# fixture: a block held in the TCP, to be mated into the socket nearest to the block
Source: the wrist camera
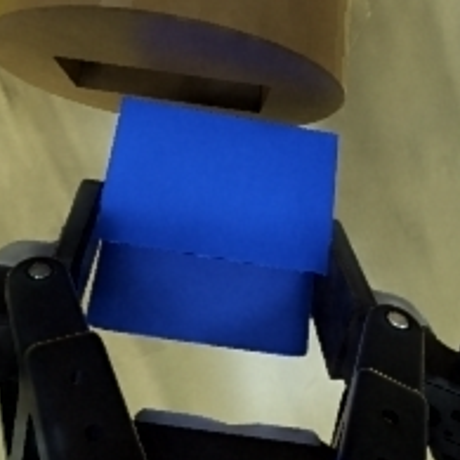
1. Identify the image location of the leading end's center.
(225, 125)
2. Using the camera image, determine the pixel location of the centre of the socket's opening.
(164, 86)
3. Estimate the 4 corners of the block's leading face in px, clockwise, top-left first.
(122, 96), (339, 134), (308, 149), (127, 118)
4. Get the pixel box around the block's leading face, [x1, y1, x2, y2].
[122, 96, 339, 149]
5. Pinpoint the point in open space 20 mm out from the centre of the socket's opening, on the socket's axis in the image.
(153, 149)
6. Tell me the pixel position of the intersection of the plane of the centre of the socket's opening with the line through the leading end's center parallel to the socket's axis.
(229, 98)
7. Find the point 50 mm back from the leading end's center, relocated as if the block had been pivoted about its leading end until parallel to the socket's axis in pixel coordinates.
(201, 300)
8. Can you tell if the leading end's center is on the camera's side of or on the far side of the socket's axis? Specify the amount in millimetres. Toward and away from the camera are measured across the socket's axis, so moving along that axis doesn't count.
Hard to tell from this view: somewhere between 4 mm to the camera's side and 8 mm to the far side. A closer look or another angle would help.
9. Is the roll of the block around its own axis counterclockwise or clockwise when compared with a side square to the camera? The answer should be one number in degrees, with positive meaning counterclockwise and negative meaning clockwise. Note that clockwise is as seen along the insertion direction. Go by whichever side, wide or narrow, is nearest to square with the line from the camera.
-6
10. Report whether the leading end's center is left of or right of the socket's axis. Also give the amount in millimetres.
Right, 21 mm
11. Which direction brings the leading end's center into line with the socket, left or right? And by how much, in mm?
Left, 21 mm
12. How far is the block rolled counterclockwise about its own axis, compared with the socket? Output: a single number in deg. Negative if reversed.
-5
